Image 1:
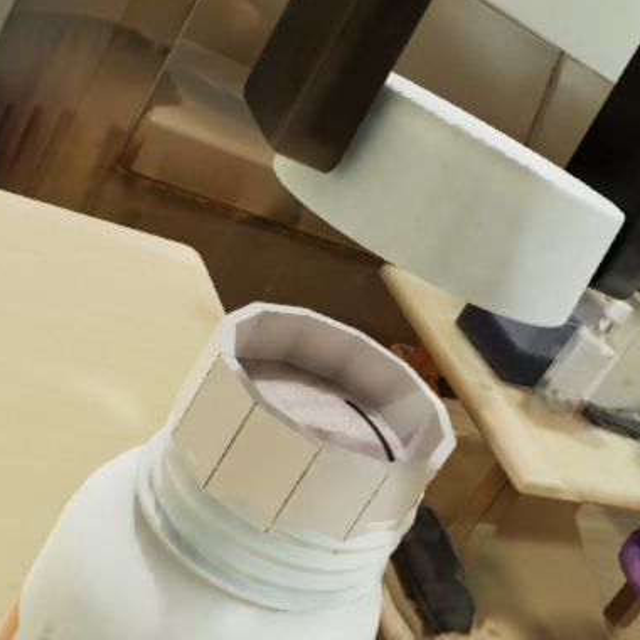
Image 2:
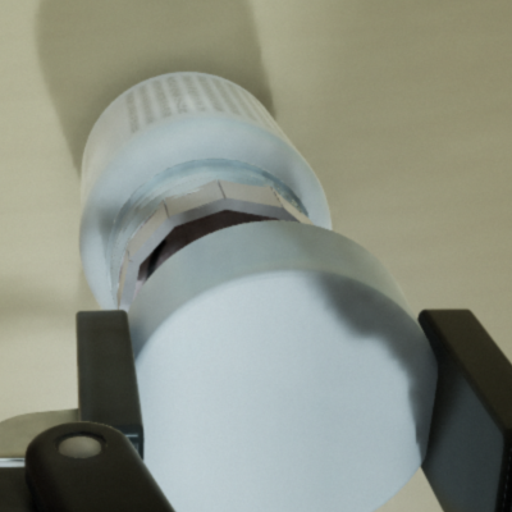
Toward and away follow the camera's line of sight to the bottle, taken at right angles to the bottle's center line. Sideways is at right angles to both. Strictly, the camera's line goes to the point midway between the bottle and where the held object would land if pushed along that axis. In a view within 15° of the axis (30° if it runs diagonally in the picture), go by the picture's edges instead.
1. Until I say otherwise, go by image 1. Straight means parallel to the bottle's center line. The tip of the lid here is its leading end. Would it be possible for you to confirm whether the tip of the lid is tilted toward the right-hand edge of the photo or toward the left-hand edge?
It is tilted toward the right-hand edge.
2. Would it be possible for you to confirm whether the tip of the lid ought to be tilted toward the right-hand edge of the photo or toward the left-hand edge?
It ought to be tilted toward the left-hand edge.
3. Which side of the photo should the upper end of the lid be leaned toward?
The right.
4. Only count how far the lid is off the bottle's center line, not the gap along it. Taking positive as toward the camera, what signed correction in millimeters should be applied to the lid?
-2.3 mm
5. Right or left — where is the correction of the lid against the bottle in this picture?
Right
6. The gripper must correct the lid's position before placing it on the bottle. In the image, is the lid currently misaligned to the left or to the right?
To the left
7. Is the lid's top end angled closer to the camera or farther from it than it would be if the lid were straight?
It's angled farther from the camera.
